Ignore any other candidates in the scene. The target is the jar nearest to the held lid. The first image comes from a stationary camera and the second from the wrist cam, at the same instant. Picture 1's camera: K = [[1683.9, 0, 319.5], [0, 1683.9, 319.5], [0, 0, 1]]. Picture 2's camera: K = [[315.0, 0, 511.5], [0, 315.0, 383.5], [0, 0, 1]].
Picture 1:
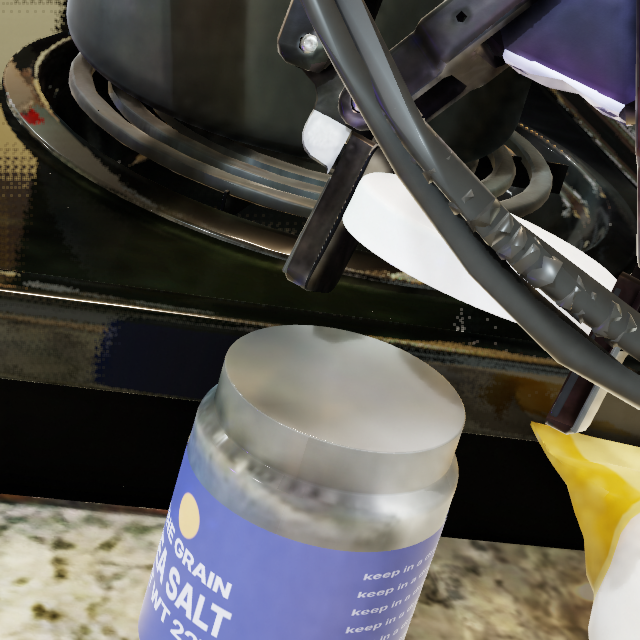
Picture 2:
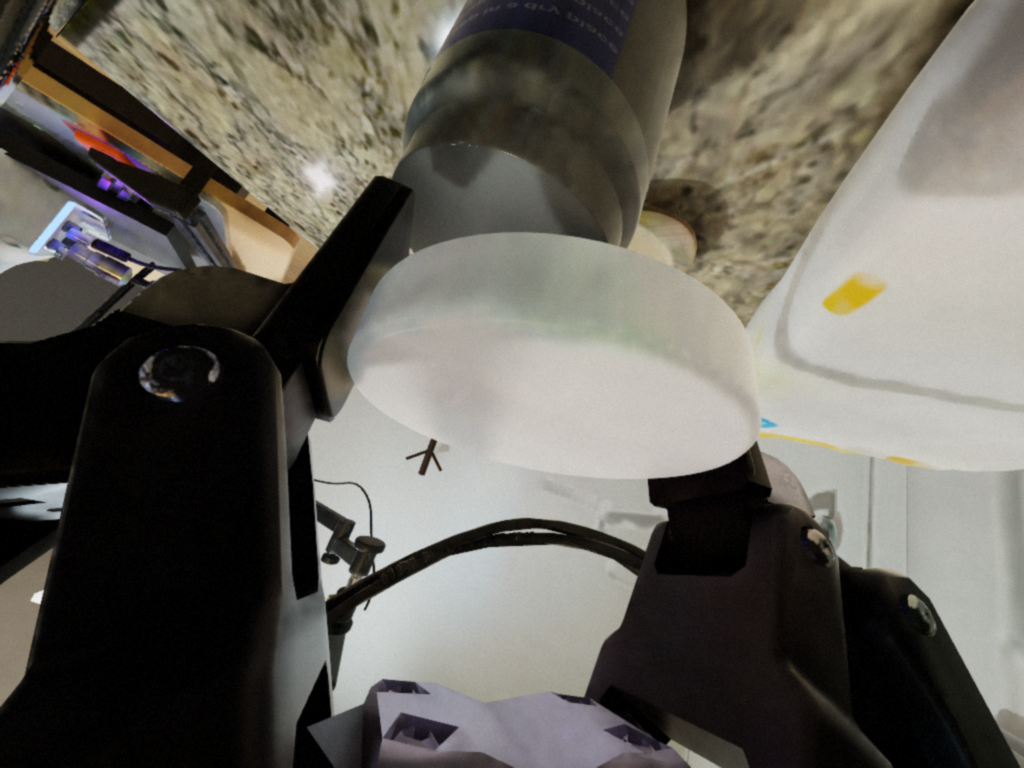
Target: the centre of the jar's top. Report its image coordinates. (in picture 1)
[346, 383]
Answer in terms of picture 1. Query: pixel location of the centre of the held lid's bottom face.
[472, 273]
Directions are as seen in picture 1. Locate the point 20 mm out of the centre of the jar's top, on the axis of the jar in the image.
[368, 307]
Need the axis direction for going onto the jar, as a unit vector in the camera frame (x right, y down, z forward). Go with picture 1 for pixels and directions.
[-0.24, 0.88, 0.42]
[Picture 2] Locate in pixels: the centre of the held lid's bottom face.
[541, 378]
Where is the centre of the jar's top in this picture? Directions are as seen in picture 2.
[497, 258]
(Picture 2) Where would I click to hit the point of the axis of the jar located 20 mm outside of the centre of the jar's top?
[470, 325]
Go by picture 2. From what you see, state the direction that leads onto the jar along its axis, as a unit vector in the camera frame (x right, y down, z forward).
[0.32, -0.91, 0.25]
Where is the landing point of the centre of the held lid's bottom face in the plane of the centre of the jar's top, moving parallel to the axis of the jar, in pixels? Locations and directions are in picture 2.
[583, 251]
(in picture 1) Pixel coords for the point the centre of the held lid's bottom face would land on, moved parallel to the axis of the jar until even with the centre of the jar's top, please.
[435, 389]
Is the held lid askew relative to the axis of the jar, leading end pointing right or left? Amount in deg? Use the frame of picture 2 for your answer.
5 degrees left
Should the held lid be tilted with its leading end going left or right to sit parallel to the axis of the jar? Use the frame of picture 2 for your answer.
Right
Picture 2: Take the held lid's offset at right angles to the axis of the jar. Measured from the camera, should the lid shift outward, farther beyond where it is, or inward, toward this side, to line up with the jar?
Outward
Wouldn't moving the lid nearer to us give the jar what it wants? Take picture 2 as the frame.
No
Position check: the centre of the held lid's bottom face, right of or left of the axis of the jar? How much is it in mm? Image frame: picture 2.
18.5 mm right
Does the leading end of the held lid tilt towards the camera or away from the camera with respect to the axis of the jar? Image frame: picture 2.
Away
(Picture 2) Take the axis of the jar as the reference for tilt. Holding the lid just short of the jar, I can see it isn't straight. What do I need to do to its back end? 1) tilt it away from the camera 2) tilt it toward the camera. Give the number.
1
